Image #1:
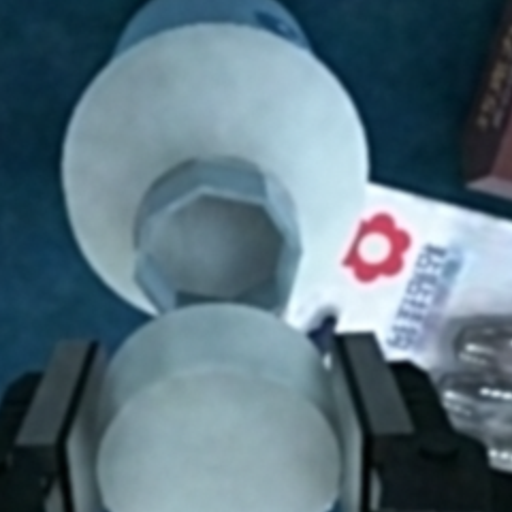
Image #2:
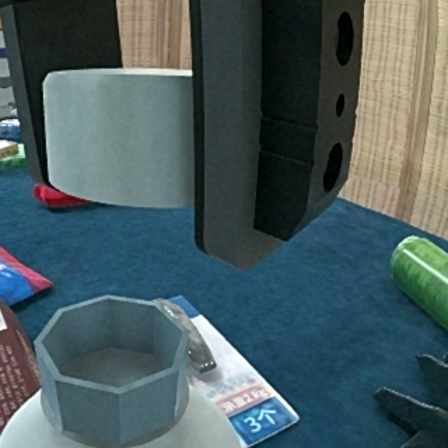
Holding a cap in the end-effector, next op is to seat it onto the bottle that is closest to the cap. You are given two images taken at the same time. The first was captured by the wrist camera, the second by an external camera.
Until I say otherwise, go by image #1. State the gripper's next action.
Move the cap 10.0 mm to the near side. Then guide it straight on.
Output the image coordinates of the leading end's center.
[217, 406]
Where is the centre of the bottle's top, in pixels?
[217, 265]
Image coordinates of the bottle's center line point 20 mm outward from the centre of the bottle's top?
[218, 317]
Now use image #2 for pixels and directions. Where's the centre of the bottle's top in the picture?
[113, 337]
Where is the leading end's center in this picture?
[154, 172]
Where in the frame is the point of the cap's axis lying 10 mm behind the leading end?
[155, 115]
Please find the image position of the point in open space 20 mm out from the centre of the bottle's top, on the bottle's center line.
[109, 243]
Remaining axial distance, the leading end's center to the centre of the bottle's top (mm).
30.4 mm
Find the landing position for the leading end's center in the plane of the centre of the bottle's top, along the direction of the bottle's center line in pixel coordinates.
[151, 317]
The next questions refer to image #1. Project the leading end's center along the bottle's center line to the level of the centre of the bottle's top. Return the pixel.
[216, 316]
